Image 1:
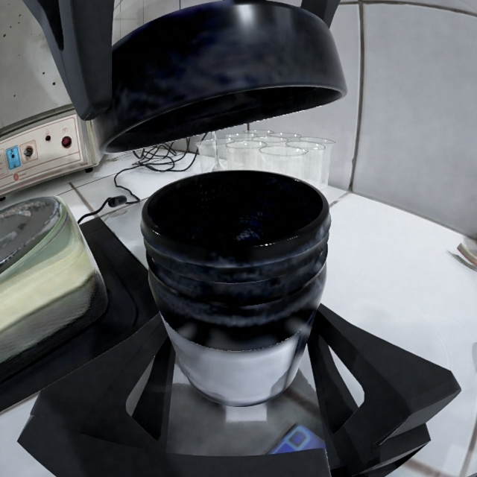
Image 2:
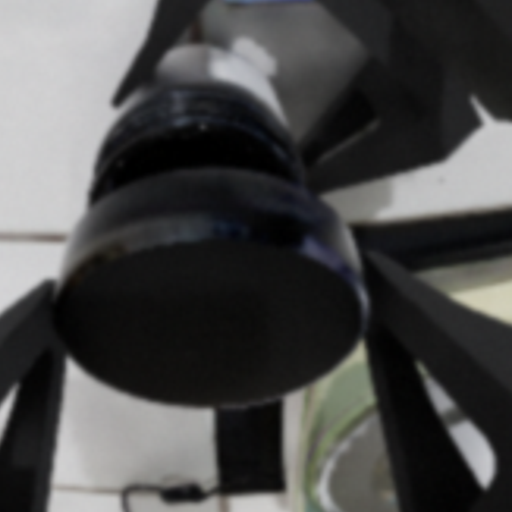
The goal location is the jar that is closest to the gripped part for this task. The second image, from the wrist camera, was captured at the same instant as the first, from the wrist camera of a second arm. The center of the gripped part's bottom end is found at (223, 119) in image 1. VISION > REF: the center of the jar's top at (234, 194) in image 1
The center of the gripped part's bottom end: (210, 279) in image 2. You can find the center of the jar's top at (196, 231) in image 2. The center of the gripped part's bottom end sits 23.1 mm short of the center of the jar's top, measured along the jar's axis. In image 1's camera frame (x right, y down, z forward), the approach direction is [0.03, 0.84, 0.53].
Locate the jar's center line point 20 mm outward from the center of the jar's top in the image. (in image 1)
(231, 129)
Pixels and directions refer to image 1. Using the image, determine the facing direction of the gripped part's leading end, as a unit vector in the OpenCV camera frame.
[0.22, 0.90, 0.36]
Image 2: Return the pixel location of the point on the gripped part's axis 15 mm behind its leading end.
(212, 334)
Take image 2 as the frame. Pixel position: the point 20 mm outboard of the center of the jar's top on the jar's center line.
(194, 274)
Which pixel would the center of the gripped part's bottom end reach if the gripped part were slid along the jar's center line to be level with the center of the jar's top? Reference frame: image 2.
(210, 229)
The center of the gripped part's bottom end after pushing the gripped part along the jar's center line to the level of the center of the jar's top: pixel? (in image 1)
(226, 198)
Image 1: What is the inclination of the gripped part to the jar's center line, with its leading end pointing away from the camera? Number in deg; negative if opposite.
-11
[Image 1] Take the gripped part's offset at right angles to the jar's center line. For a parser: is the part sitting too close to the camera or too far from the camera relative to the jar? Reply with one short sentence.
It is too close to the camera.
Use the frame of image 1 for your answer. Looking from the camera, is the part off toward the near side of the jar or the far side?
Near side
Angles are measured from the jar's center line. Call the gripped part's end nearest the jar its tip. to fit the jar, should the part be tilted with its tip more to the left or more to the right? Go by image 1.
left
